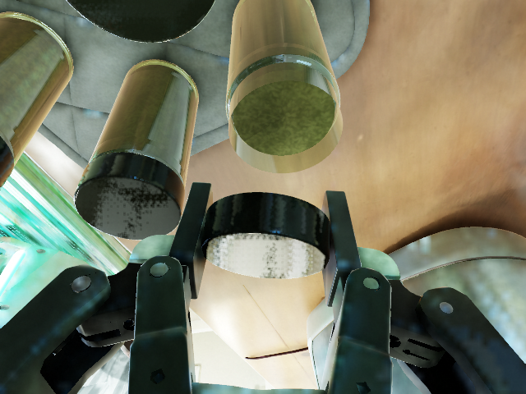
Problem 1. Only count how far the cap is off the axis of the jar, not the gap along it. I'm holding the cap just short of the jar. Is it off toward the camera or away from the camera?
It's off away from the camera.
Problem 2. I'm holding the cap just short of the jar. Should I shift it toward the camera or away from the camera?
I should shift it toward the camera.
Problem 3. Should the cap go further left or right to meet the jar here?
right
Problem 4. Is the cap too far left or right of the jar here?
left
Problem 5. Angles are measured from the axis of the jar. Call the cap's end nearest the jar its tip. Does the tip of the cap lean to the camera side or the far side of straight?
It leans to the camera side, by 12°.
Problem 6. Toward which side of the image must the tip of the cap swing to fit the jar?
Left
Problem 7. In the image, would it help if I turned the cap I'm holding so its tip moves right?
No
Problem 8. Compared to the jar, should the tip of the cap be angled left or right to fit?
Left.
